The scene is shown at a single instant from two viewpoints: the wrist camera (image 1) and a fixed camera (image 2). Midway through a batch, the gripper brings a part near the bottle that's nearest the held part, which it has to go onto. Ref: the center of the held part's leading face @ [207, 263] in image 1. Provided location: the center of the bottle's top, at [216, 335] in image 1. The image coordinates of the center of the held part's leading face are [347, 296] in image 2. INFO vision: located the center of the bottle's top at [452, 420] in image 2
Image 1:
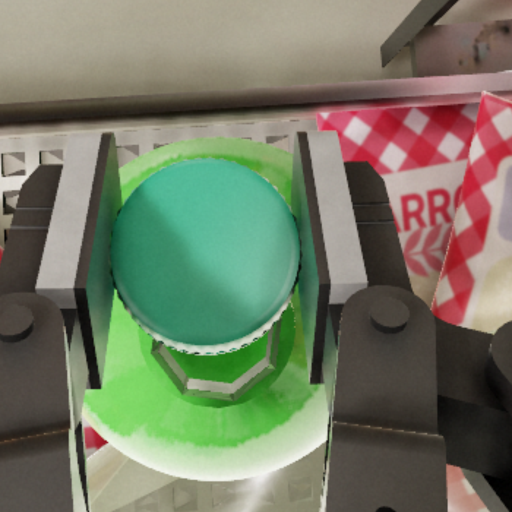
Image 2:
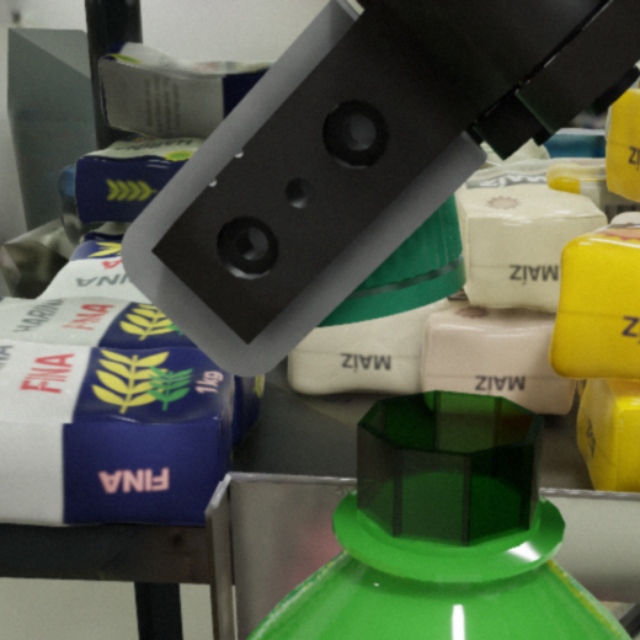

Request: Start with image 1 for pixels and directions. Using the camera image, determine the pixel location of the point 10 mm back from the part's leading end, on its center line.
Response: [206, 254]

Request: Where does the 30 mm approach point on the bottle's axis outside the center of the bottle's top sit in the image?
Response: [215, 354]

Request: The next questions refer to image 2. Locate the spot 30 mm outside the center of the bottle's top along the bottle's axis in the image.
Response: [459, 199]

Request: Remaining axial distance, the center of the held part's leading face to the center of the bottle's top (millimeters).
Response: 17.2 mm

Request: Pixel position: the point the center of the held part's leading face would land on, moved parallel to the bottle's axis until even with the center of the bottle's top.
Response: [348, 418]

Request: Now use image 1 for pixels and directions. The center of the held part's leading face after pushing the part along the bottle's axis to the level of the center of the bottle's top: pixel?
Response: [208, 261]

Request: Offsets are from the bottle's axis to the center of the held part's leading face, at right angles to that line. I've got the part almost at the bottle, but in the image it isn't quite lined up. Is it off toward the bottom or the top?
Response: top

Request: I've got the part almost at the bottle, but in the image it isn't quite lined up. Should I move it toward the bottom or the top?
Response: bottom

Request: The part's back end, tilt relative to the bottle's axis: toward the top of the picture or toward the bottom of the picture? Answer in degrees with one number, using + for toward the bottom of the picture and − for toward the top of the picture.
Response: -9.2

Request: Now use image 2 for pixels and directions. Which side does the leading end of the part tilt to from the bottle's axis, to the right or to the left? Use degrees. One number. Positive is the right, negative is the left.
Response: 9.1

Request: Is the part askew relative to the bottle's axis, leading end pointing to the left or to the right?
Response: right
